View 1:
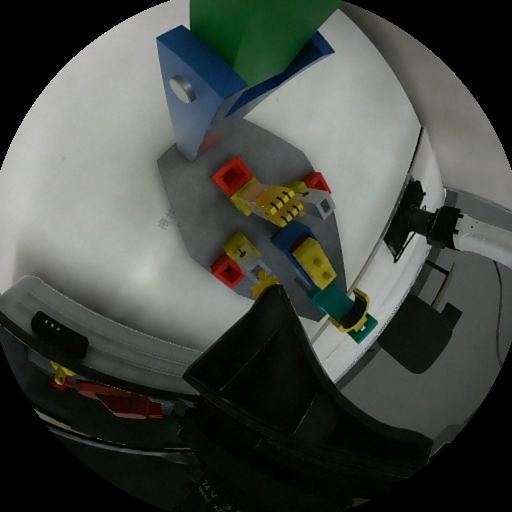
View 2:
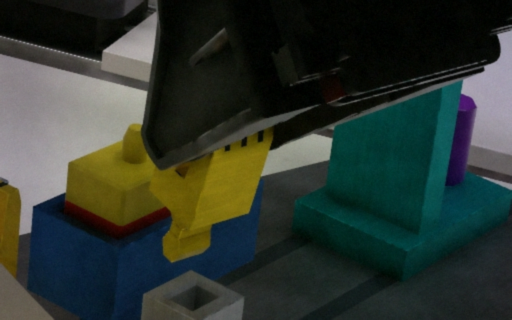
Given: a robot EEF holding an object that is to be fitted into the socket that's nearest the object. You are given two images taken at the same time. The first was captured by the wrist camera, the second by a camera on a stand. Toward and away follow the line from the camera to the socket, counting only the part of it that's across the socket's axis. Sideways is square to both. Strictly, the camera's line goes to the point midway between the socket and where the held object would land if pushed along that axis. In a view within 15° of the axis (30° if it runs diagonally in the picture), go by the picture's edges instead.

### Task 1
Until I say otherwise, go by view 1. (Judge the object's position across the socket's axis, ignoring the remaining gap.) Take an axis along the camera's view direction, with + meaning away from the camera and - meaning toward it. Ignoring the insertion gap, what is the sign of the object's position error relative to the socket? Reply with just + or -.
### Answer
-
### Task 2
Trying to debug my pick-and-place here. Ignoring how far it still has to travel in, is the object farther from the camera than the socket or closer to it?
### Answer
Closer
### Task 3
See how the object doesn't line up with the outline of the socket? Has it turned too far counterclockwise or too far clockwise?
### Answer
clockwise
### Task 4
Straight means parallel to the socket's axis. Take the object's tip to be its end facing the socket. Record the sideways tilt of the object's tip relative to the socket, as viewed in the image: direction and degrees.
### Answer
Right, 12°
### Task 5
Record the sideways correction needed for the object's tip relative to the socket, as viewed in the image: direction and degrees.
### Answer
Left, 12°
